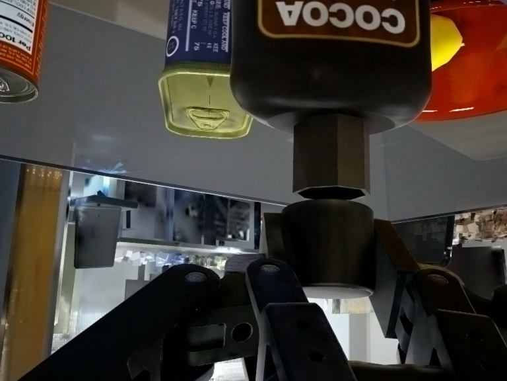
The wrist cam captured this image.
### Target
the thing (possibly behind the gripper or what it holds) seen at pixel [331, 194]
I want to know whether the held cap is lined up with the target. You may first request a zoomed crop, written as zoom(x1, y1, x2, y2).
zoom(230, 150, 390, 310)
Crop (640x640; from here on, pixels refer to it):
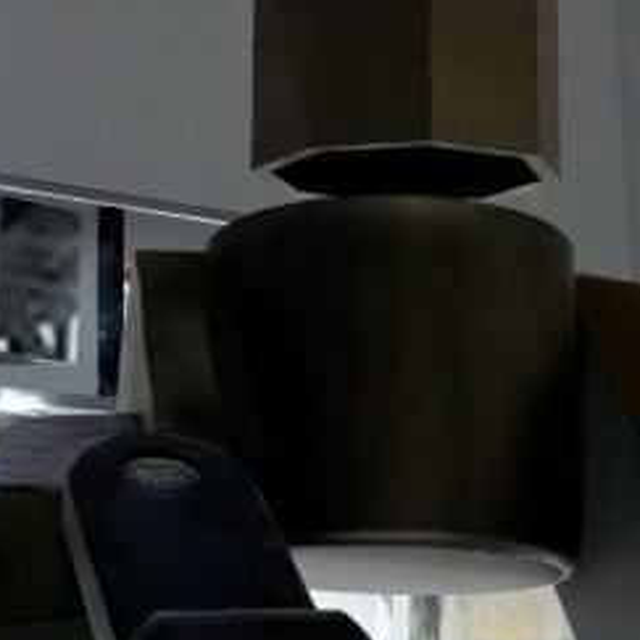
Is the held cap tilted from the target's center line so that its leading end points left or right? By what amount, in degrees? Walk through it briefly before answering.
Leading end at (387, 249)
20 mm back along its center line: (385, 490)
If it were straight, that would be at (386, 494)
The difference has a component of 1.2 px left
At about 12.58 px/mm, that's 1.2 / 12.58 = 0.1 mm
Its tail end leans asin(0.1 / 20) = 0° that way
Answer: 0°
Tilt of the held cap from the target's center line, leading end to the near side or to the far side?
Far side
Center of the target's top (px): (405, 176)
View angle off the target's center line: 78°
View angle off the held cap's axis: 73°
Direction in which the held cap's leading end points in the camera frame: [0.05, -0.95, 0.32]
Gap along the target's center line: 5.6 mm
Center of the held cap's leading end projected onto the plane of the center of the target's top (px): (387, 183)
